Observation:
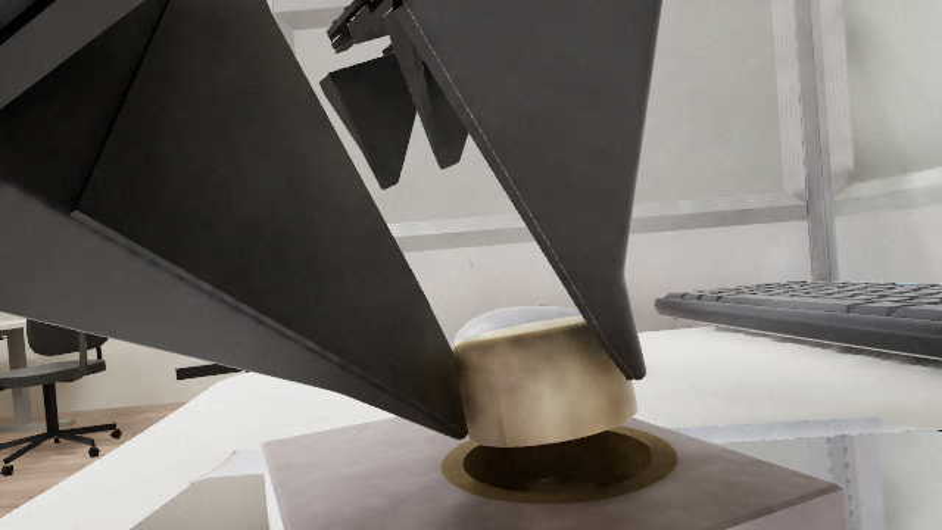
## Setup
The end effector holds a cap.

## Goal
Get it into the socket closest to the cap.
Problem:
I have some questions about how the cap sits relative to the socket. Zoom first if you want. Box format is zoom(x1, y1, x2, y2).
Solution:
zoom(380, 190, 720, 530)
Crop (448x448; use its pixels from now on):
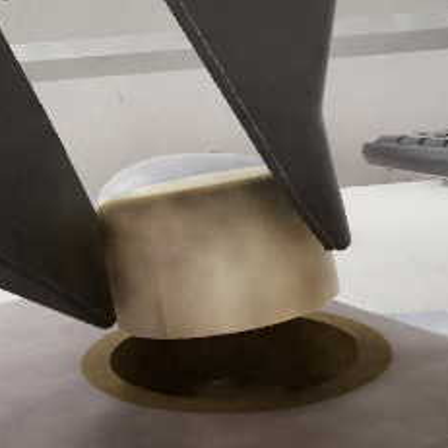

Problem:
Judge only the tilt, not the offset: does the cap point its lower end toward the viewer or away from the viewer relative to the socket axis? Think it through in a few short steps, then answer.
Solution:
Lower end at (227, 305)
10 mm back along its center line: (212, 231)
If it were straight, that would be at (220, 231)
The difference has a component of 0.9 px away from the viewer
At about 1.41 px/mm, that's 0.9 / 1.41 = 0.6 mm
Its upper end leans asin(0.6 / 10) = 3° that way, so its lower end points toward the viewer
So: toward

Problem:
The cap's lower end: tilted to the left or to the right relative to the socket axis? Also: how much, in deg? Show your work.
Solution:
Lower end at (227, 305)
10 mm back along its center line: (212, 231)
If it were straight, that would be at (220, 231)
The difference has a component of 7.9 px to the left
At about 7.5 px/mm, that's 7.9 / 7.5 = 1.1 mm
Its upper end leans asin(1.1 / 10) = 6° that way, so its lower end points to the right
So: right, 6°

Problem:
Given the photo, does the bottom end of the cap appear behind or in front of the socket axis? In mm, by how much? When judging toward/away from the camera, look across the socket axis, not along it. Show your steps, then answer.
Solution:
Lower end at (227, 305), socket at (232, 349)
Gap along the axis ≈ 6.2 mm
Pushed straight in, it lands at (231, 351)
Its miss has a component of 1.5 px toward the viewer
Scale that way ≈ 2.54 px/mm
Offset = 1.5 / 2.54 = 0.6 mm
So: in front, 0.6 mm

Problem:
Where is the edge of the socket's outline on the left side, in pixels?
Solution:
(110, 355)

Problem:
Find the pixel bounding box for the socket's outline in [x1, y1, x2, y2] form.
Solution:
[109, 313, 360, 399]

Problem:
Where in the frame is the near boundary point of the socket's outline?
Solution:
(236, 399)

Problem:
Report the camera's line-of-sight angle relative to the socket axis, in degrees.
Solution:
71°

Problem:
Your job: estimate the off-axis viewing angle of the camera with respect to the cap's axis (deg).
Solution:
78°

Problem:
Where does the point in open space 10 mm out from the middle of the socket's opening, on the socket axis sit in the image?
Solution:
(225, 275)

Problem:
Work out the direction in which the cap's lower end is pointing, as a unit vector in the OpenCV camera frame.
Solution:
[0.18, 0.98, -0.06]
